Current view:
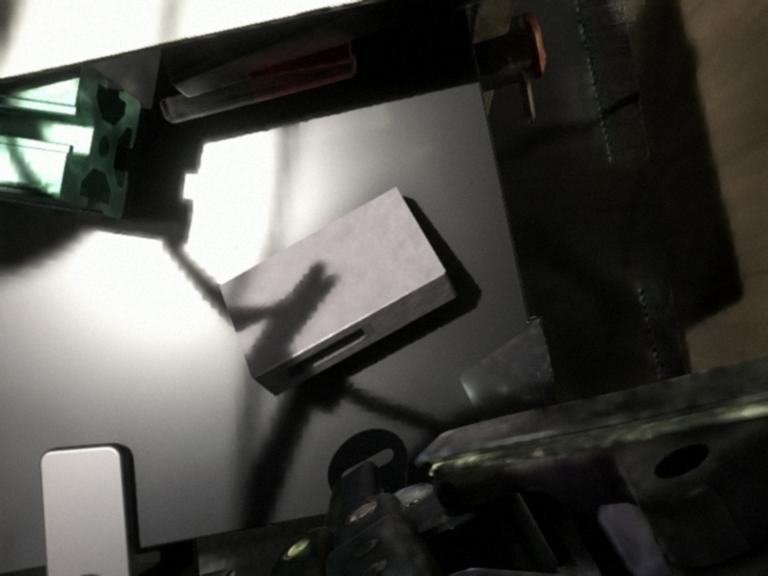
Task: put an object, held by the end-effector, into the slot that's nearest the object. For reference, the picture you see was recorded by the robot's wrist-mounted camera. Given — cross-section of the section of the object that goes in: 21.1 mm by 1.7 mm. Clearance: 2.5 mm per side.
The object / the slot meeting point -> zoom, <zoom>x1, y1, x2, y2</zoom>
<zoom>210, 210, 520, 520</zoom>
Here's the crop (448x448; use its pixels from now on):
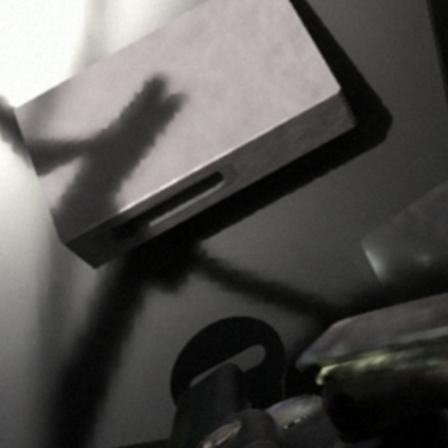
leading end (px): [210, 325]
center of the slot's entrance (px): [168, 207]
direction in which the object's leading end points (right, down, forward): [-0.32, -0.59, 0.74]
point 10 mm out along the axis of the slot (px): [185, 247]
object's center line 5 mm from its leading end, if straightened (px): [220, 349]
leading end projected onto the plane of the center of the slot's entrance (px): [148, 180]
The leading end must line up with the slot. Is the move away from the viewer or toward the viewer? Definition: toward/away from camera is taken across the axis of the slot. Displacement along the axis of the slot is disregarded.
away
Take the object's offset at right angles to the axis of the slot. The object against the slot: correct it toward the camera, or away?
away
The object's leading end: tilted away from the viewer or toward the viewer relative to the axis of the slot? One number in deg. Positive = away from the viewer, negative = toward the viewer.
+15
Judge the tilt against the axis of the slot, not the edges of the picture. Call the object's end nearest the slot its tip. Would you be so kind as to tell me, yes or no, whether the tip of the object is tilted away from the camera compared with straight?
Yes
